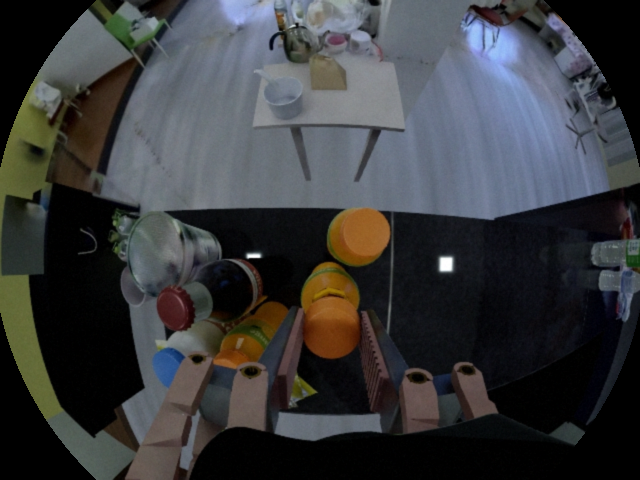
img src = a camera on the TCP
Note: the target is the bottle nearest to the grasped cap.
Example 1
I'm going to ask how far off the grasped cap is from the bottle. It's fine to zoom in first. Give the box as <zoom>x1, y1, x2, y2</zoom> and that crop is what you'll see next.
<zoom>290, 250, 400, 360</zoom>
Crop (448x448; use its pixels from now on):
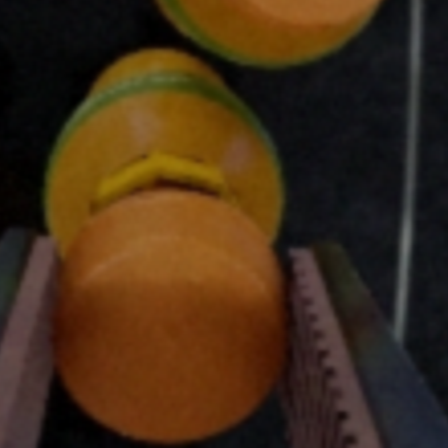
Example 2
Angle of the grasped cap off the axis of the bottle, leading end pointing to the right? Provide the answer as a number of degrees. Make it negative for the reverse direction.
+1
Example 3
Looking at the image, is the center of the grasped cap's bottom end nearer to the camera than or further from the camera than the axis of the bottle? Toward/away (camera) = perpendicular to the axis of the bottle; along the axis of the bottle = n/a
further
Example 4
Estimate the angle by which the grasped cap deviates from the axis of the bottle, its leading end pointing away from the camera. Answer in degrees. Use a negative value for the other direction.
-5
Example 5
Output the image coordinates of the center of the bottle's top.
(167, 252)
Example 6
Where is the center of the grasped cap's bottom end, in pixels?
(169, 295)
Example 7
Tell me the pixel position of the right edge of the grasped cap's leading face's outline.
(281, 287)
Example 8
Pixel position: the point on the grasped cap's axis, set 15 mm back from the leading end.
(169, 340)
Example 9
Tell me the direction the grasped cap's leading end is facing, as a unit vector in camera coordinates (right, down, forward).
[0.04, -0.04, 1.00]
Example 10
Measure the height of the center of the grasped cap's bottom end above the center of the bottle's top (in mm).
9.0 mm
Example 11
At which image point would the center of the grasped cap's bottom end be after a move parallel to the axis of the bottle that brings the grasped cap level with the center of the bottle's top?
(168, 277)
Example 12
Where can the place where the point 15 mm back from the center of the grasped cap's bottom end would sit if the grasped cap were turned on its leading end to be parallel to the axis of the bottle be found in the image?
(171, 330)
